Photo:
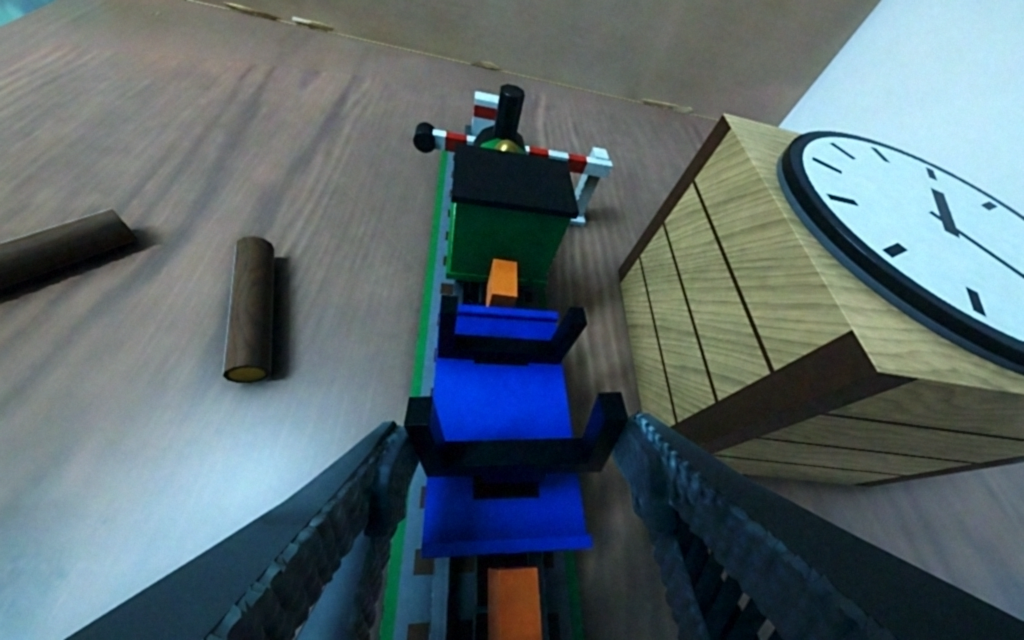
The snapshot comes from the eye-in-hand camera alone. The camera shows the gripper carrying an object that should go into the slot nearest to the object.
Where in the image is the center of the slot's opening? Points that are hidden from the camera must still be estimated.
[506, 480]
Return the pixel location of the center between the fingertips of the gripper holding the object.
[516, 439]
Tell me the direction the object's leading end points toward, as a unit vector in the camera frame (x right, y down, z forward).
[-0.01, 0.69, 0.73]
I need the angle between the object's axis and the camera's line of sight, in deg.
20
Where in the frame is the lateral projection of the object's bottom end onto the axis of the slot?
[512, 473]
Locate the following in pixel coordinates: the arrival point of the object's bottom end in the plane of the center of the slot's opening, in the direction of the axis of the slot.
[507, 479]
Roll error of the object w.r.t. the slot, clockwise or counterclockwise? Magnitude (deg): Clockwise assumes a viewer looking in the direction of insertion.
2 degrees clockwise
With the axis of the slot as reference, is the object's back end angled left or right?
Left
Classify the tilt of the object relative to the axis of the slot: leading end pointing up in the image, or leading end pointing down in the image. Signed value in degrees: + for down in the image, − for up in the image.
9
